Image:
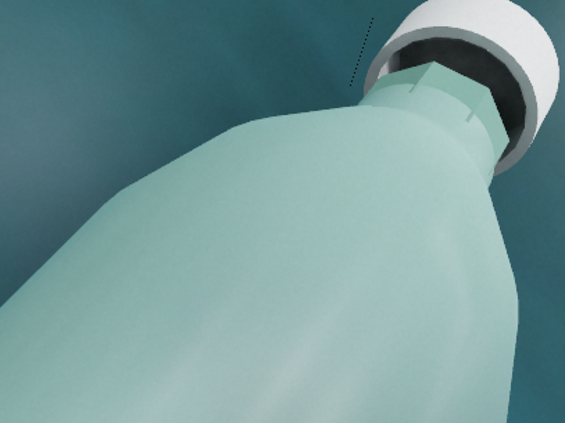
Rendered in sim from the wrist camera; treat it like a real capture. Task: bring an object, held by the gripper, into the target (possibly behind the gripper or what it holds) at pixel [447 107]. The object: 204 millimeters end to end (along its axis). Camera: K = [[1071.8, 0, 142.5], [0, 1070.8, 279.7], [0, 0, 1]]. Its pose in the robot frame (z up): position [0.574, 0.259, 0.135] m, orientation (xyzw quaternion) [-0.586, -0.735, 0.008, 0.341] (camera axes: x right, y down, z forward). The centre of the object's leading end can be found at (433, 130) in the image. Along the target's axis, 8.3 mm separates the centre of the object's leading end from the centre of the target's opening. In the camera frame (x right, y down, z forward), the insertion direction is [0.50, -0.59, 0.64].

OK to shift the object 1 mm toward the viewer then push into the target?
No. That move goes the wrong way. Shift the object 1 mm away from the viewer. Then push it straight in.
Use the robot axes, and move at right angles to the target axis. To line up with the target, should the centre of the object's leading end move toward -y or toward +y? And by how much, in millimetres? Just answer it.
0 mm
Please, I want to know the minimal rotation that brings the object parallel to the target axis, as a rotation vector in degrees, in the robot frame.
[0, 1, 1]
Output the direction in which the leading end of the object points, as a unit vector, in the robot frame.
[-0.86, 0.51, -0.01]
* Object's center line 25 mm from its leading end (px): (378, 209)
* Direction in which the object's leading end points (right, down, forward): [0.51, -0.57, 0.65]
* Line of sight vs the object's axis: 34 degrees
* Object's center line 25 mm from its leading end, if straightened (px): (379, 212)
